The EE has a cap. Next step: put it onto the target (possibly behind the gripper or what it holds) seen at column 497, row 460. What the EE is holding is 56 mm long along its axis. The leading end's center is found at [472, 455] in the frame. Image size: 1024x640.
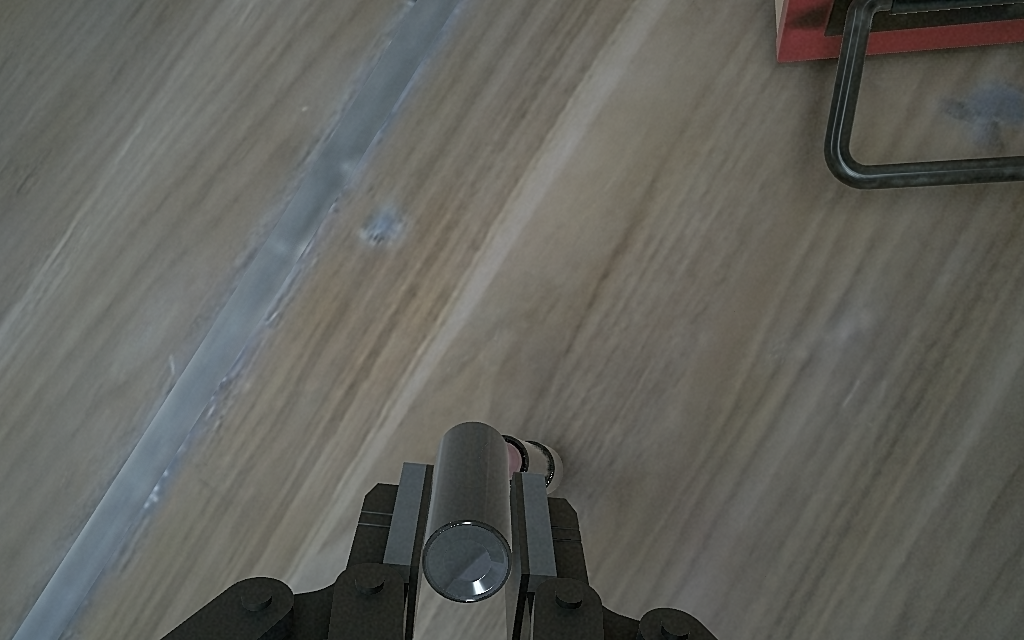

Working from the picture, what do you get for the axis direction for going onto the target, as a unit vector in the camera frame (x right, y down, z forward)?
[0.20, 0.20, 0.96]
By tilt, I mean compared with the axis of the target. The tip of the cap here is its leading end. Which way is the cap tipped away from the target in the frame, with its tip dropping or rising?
rising
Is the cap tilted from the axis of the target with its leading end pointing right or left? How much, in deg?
left, 12°
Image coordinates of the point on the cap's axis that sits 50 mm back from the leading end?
[468, 548]
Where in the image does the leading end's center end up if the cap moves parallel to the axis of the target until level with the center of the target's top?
[496, 460]
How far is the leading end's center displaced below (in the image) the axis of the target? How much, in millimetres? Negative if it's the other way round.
+0.1
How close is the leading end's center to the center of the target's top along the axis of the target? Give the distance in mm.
Unclear when looking along the axis: roughly 13 to 40 mm. A look from the side would settle it.
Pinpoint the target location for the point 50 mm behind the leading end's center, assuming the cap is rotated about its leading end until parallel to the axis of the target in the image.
[413, 441]
